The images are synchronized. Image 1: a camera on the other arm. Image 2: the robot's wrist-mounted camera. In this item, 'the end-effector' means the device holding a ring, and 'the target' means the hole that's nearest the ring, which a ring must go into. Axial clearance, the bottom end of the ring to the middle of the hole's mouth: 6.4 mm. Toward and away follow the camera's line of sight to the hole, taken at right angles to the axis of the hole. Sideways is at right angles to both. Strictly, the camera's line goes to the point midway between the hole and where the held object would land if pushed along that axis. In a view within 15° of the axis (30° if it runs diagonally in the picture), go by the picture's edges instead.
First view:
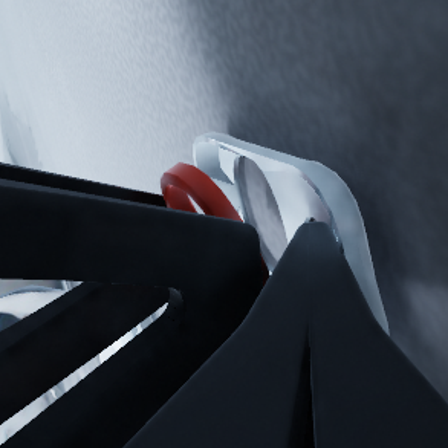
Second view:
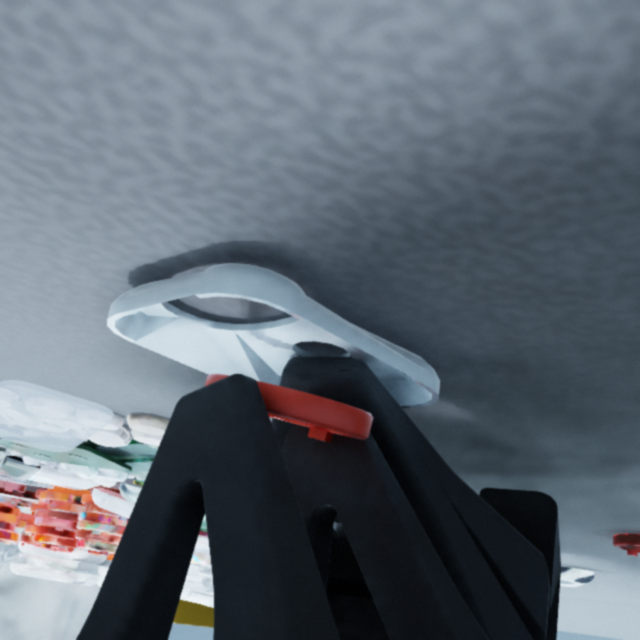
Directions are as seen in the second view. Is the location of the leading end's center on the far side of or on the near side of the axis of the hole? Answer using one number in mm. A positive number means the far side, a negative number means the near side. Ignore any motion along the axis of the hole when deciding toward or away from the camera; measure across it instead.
-5.1
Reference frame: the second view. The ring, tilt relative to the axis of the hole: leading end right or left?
right
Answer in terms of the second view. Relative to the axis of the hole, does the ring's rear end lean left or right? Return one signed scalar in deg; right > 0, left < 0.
-6
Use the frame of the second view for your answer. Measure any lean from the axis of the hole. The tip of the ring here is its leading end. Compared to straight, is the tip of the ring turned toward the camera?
Yes
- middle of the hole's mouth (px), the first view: (269, 244)
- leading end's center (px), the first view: (224, 230)
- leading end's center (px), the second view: (289, 393)
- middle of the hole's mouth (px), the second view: (281, 362)
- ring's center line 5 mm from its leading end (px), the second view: (280, 424)
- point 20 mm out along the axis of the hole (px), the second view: (260, 483)
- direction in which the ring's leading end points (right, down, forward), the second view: [0.26, -0.95, 0.16]
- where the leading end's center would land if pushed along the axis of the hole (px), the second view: (295, 354)
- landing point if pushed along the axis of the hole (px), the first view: (256, 215)
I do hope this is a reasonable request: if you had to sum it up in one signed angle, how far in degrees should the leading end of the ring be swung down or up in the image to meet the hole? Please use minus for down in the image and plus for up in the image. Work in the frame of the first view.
-13°
